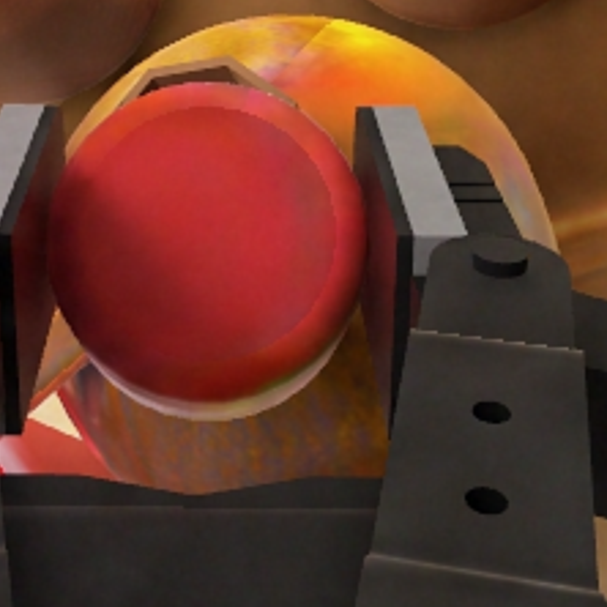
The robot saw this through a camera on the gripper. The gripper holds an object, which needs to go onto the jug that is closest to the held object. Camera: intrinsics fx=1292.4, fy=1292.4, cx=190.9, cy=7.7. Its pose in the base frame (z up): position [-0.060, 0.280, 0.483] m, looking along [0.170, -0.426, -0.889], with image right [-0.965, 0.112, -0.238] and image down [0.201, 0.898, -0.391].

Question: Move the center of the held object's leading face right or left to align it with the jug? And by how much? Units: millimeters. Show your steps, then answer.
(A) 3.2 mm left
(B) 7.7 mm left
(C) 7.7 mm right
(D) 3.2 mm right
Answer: Lower end at (209, 270), jug at (197, 158)
Gap along the axis ≈ 7.1 mm
Pushed straight on, it lands at (221, 282)
Its miss has a component of 23.5 px right
Scale that way ≈ 7.45 px/mm
Offset = 23.5 / 7.45 = 3.2 mm
=> A
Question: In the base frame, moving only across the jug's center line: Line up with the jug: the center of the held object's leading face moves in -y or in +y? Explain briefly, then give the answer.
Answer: Move right ≈ -3.2 mm, along [-0.99, 0.12, 0.00]
Move down in the image ≈ -16.6 mm, along [0.12, 0.99, 0.00]
y: -3.2 × 0.12 + -16.6 × 0.99 = -16.8 mm
=> -y
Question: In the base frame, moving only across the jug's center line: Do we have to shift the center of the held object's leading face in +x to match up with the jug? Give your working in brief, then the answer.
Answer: Move right ≈ -3.2 mm, along [-0.99, 0.12, 0.00]
Move down in the image ≈ -16.6 mm, along [0.12, 0.99, 0.00]
x: -3.2 × -0.99 + -16.6 × 0.12 = 1.2 mm
=> yes
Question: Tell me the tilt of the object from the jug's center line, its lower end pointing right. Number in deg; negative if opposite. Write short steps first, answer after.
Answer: Lower end at (209, 270)
20 mm back along its center line: (207, 232)
If it were straight, that would be at (168, 231)
The difference has a component of 38.5 px right
At about 8.9 px/mm, that's 38.5 / 8.9 = 4.3 mm
Its top leans asin(4.3 / 20) = 12° that way, so its lower end points left
=> -12
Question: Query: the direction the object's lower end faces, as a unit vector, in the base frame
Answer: [0.21, -0.04, -0.98]
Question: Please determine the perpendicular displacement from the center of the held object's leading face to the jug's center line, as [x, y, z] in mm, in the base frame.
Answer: [1.2, -16.9, 0.0]
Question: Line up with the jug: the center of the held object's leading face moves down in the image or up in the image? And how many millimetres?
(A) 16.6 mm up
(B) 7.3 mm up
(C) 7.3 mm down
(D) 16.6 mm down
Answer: A
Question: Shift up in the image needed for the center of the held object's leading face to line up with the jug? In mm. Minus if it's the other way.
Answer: 16.6
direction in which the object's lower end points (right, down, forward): [0.02, 0.39, 0.92]
